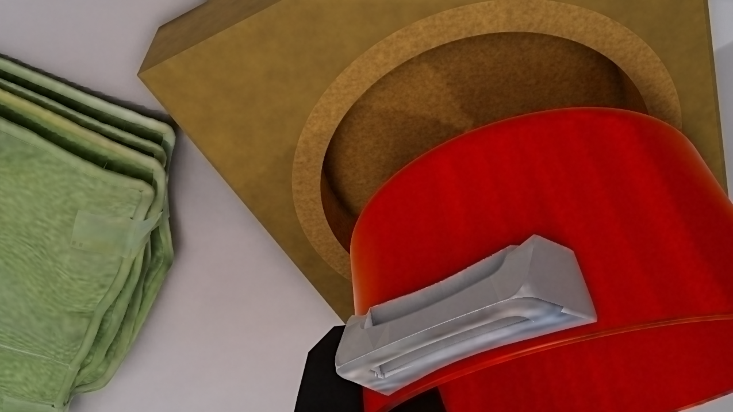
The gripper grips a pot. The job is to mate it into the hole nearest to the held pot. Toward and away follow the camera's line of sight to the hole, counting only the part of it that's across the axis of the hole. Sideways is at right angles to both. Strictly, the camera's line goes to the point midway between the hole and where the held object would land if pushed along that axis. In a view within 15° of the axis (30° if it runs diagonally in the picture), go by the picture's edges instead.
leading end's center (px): (512, 207)
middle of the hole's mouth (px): (484, 185)
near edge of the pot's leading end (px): (483, 118)
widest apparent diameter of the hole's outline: 339 px
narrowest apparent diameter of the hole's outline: 251 px
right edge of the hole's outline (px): (651, 129)
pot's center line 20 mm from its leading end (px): (537, 282)
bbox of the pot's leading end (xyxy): [359, 101, 674, 278]
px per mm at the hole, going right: 3.9
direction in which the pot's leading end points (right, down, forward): [-0.15, -0.84, 0.52]
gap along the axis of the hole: 12.1 mm
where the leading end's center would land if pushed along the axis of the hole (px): (501, 176)
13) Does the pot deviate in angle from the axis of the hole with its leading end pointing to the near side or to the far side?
near side
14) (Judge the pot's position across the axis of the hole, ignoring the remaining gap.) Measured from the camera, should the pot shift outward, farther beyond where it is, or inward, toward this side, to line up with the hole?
Outward
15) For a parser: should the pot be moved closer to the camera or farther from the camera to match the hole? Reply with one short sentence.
It should be moved farther from the camera.
